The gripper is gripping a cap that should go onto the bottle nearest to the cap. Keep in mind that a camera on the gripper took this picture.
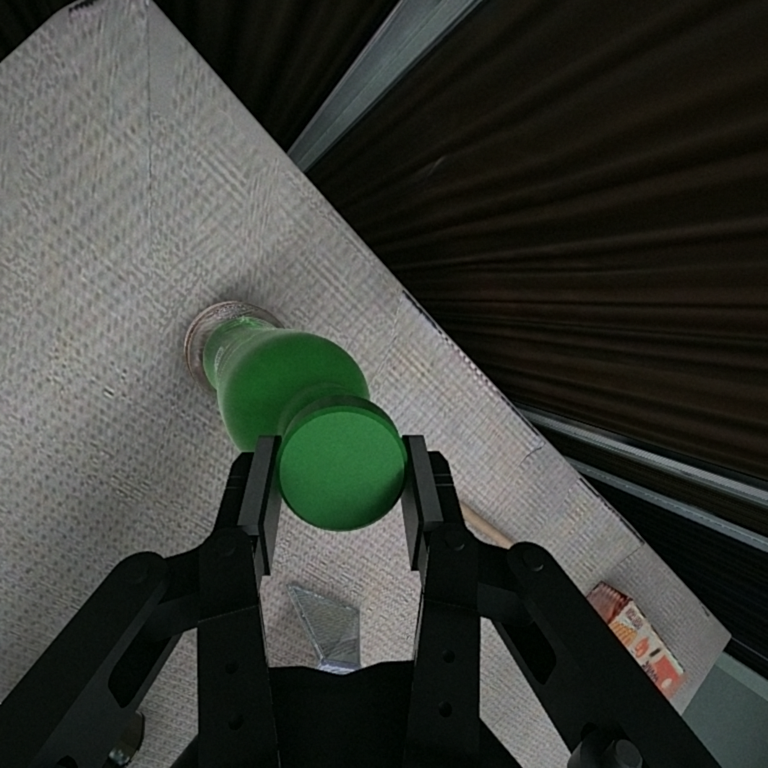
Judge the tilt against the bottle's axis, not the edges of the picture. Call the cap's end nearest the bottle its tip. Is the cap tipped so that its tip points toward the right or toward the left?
Its tip points toward the right.
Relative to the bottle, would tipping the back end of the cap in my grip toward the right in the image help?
Yes
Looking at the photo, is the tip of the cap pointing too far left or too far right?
It's pointing too far right.
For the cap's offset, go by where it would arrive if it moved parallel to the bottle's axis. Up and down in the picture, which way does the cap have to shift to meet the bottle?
Up
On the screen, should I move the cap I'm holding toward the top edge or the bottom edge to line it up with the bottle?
top
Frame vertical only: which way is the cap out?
Toward the bottom
